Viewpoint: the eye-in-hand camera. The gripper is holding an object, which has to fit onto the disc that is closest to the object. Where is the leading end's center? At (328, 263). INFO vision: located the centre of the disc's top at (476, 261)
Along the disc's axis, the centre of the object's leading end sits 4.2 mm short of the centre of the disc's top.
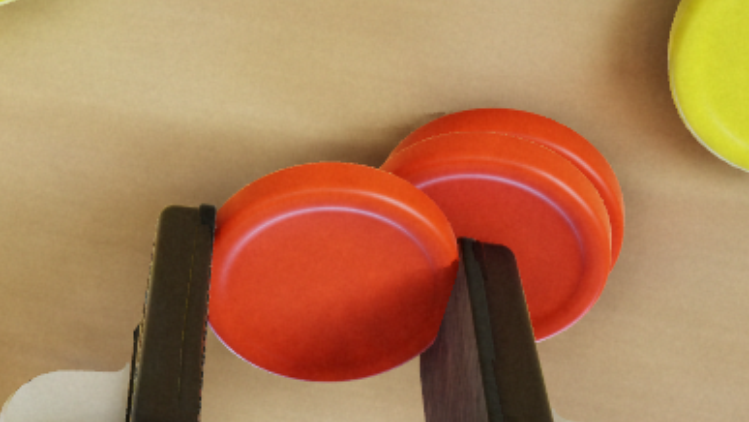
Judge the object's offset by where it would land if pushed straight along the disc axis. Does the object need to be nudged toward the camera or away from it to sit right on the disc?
Toward it
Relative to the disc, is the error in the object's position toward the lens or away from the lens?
Away from the lens
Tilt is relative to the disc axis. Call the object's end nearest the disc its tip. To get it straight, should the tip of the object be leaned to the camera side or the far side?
Lean it 3° to the camera side.
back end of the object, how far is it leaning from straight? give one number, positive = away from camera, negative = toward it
-3°
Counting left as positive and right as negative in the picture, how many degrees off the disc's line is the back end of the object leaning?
-12°
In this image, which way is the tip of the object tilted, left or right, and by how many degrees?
Left, 12 degrees
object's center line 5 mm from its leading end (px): (328, 291)
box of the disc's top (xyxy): [350, 156, 610, 352]
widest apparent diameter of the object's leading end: 259 px
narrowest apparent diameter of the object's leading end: 196 px
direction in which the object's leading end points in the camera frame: [0.01, -0.66, 0.75]
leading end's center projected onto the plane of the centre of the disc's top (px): (335, 242)
